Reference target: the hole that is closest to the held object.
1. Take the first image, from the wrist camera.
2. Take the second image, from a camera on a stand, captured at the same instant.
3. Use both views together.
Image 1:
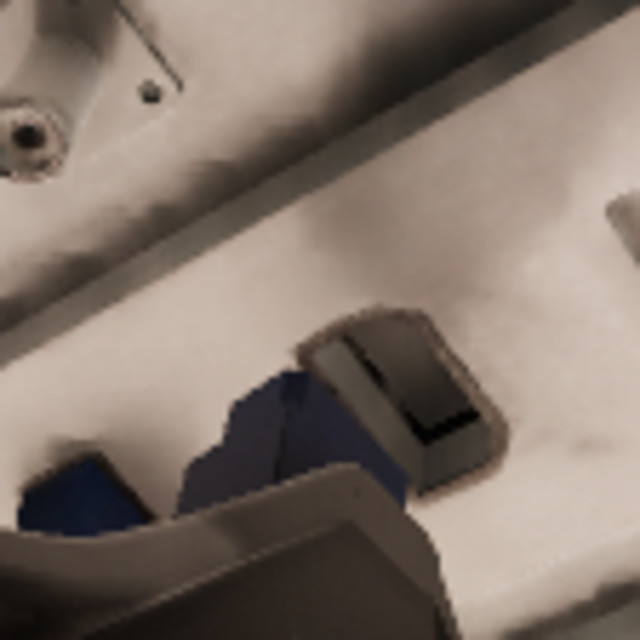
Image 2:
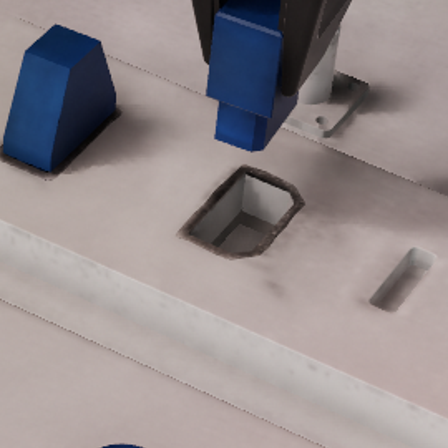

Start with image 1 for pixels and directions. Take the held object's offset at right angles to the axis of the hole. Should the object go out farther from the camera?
Yes
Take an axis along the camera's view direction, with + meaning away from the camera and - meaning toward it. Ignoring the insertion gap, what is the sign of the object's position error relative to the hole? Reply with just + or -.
-
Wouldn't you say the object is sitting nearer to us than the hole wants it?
Yes
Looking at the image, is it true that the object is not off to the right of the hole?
Yes
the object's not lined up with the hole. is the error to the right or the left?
to the left
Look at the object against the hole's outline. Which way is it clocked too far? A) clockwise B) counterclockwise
B
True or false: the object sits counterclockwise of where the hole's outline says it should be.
True.
